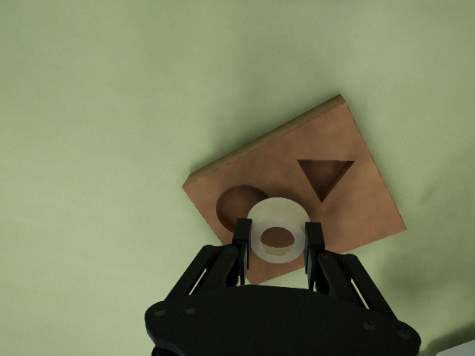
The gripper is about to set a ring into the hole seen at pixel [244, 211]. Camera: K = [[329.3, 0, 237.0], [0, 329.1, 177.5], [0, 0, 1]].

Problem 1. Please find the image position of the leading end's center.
[277, 224]

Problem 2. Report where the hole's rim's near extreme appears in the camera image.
[247, 185]

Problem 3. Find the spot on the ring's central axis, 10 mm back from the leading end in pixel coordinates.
[277, 235]

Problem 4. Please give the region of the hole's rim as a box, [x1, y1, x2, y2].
[216, 184, 274, 235]

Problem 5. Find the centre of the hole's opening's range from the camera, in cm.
20.9 cm

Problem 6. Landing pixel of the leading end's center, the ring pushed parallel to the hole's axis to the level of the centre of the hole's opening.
[278, 207]

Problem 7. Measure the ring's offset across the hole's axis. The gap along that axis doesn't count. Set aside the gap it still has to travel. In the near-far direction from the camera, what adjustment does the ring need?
Move it farther from the camera.

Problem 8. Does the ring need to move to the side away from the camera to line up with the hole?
Yes
